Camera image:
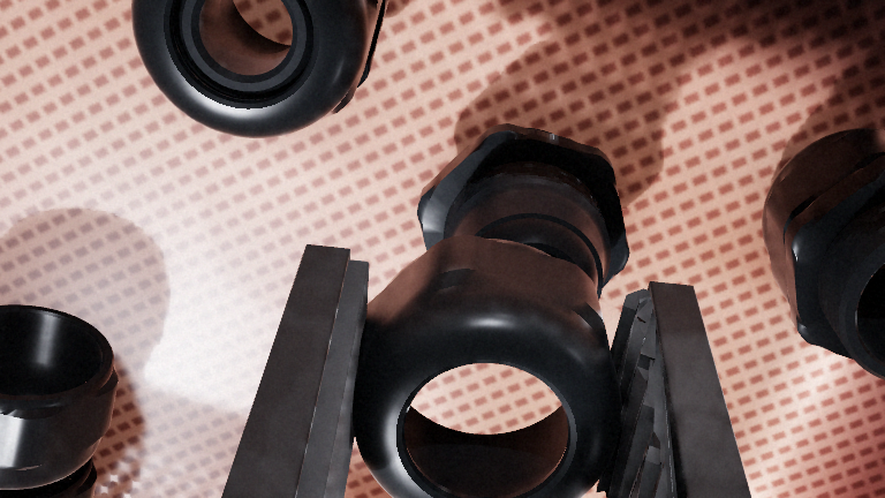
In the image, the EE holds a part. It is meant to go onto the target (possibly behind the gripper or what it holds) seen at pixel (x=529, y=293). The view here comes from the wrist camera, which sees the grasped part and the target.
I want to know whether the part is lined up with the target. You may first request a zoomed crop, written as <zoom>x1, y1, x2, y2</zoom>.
<zoom>300, 178, 620, 498</zoom>
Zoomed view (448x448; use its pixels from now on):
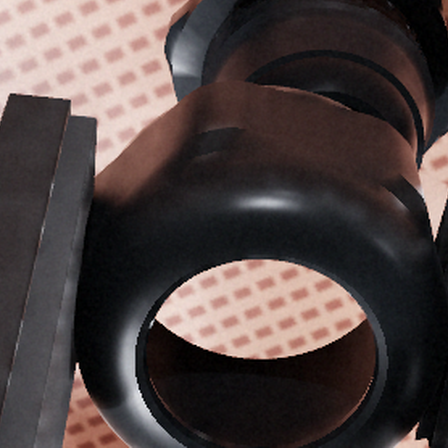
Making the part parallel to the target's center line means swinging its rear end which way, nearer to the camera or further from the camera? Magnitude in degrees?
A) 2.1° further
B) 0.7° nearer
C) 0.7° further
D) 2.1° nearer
A
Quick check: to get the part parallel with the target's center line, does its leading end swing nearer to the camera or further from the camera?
Nearer
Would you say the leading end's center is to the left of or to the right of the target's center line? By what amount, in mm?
Left, 7.9 mm
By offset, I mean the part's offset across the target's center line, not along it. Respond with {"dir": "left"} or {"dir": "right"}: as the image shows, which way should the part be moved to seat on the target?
{"dir": "right"}
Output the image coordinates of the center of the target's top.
[321, 161]
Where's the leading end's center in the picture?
[259, 235]
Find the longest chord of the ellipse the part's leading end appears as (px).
330 px
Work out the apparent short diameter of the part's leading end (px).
289 px
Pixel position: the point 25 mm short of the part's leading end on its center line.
[261, 356]
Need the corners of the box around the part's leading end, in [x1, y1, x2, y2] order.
[95, 83, 425, 373]
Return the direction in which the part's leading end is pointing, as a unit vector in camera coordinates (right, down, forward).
[0.04, -0.39, 0.92]
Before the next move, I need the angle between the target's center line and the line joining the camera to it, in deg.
27.8°
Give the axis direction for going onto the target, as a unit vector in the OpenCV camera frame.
[0.04, -0.42, 0.90]
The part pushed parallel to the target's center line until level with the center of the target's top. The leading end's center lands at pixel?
[259, 161]
